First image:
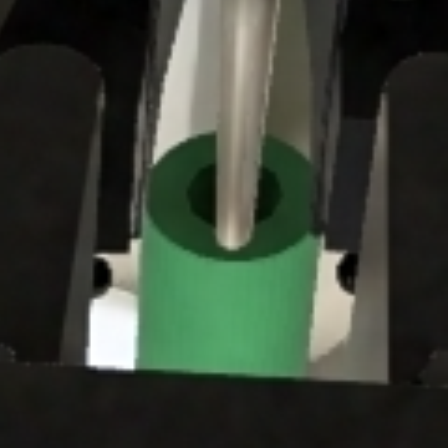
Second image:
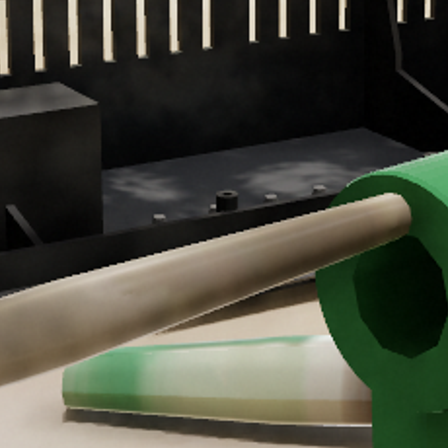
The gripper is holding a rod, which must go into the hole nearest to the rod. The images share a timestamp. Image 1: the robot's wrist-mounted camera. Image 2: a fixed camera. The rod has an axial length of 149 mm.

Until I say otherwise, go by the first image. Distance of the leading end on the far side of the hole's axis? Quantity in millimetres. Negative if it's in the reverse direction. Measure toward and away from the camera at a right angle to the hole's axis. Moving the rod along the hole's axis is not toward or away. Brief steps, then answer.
The first image: leading end at [233, 235], hole at [234, 192]
The second image: leading end at [394, 215], hole at [399, 293]
Let g be the gap along the axis, d the offset away from the first image's camera, and s the offset to the right in the first image
s ≈ 0.3 mm
In the first image it looks -4.8 mm out along the axis: 0.71 g + 0.71 d = -4.8
In the second image it looks -6.5 mm across the axis (down is positive): 0.87 d - 0.49 s = -6.5
Solving: g = 0.5 mm, d = -7.3 mm
Answer: -7.3
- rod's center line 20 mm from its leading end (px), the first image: [242, 105]
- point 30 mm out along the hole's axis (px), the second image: [135, 388]
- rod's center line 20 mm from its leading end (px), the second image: [224, 270]
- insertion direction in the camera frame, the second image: [0.74, -0.17, 0.65]
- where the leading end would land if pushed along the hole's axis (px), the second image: [398, 214]
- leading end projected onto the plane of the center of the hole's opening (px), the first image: [233, 239]
